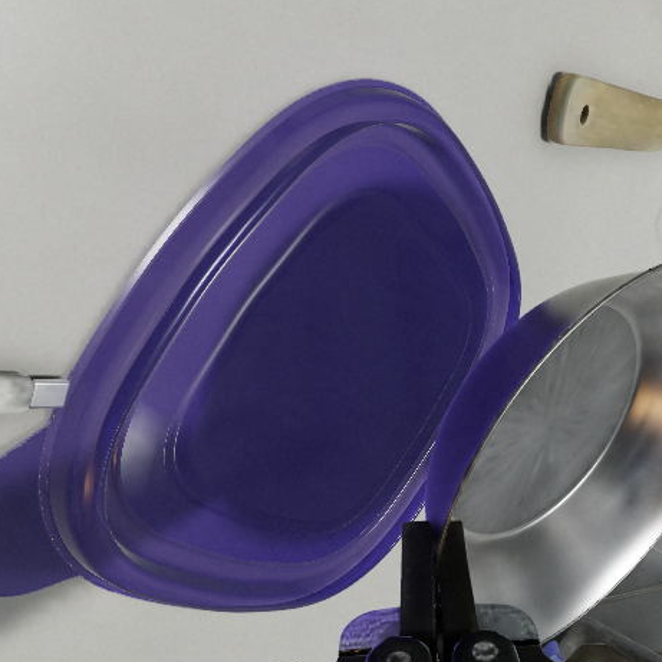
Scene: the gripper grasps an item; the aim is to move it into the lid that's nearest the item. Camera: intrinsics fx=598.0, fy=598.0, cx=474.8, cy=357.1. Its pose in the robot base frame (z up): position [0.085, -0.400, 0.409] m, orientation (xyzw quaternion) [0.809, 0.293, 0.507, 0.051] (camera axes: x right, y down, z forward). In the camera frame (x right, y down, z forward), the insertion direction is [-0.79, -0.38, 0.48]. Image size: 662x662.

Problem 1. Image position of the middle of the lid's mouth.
(376, 391)

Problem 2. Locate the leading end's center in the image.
(546, 422)

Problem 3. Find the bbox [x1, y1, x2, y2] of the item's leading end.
[423, 280, 644, 545]

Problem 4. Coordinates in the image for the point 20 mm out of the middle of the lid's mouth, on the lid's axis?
(420, 416)

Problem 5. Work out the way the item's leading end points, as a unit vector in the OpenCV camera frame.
[-0.63, -0.45, 0.63]

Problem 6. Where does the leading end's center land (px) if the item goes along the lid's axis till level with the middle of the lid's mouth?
(418, 357)

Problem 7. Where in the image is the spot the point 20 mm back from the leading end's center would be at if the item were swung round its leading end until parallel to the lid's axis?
(602, 451)

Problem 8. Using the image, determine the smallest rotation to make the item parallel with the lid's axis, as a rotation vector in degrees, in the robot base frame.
[-10, 9, 0]

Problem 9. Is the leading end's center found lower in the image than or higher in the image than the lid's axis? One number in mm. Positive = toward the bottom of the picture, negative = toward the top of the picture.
-17.6

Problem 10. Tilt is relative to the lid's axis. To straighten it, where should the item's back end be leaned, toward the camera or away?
It should be leaned away from the camera.

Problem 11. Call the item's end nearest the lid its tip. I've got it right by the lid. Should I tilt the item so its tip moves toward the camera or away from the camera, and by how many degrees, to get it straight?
Tip toward the camera, 10°

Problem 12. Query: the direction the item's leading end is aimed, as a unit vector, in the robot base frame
[0.15, 0.17, -0.97]

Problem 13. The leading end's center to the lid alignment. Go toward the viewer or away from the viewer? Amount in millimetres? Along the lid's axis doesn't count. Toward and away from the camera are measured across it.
12.6 mm toward

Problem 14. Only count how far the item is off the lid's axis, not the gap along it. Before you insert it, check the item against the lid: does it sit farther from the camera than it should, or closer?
Farther

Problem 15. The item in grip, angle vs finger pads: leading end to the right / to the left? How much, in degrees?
33 deg left

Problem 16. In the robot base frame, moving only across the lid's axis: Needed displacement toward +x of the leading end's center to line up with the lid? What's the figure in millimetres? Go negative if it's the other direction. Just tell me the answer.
-9.8

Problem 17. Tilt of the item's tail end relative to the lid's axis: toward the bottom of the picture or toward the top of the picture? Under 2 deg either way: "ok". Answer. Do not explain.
down

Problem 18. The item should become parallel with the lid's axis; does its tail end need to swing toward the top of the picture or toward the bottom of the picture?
up
